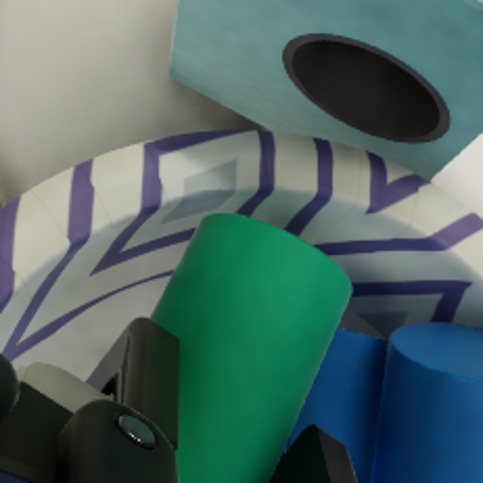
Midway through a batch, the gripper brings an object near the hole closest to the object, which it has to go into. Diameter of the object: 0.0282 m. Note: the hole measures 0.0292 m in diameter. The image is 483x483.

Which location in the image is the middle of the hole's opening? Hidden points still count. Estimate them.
(363, 91)
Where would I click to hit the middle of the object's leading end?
(275, 256)
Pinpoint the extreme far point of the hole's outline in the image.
(348, 121)
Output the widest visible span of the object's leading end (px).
167
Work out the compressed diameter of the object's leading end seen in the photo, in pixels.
53
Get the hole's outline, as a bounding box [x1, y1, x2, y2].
[292, 40, 439, 137]
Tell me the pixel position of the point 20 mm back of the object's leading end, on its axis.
(224, 362)
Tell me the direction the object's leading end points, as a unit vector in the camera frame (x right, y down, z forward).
[0.43, -0.82, 0.39]
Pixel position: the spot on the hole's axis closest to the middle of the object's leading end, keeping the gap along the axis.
(278, 257)
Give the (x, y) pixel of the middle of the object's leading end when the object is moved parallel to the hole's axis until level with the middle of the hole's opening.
(361, 90)
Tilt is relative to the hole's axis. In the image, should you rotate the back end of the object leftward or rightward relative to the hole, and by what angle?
Leftward, 2°
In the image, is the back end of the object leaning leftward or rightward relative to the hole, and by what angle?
Rightward, 2°
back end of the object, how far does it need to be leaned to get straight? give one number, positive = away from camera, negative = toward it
+3°
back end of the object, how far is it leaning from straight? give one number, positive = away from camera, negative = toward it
-3°
